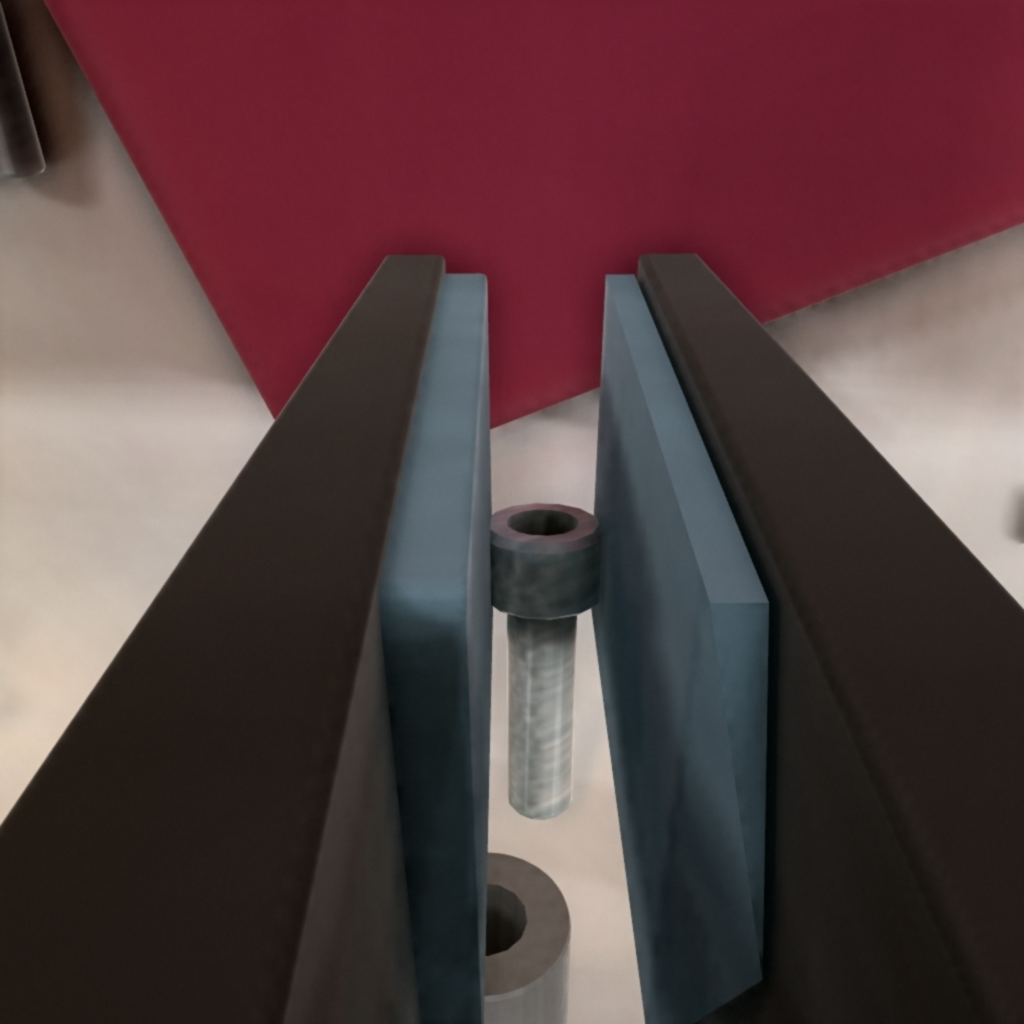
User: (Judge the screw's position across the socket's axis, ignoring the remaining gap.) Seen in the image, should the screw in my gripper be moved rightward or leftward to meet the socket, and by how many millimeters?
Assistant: Leftward, 5.0 mm
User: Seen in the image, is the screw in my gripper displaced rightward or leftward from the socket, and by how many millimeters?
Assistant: Rightward, 5.0 mm
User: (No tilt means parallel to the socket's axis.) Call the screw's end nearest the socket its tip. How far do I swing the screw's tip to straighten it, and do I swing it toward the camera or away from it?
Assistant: 5°, away from the camera
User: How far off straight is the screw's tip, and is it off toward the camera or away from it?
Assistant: 5°, toward the camera
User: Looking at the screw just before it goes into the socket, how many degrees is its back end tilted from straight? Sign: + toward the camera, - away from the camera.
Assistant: -5°
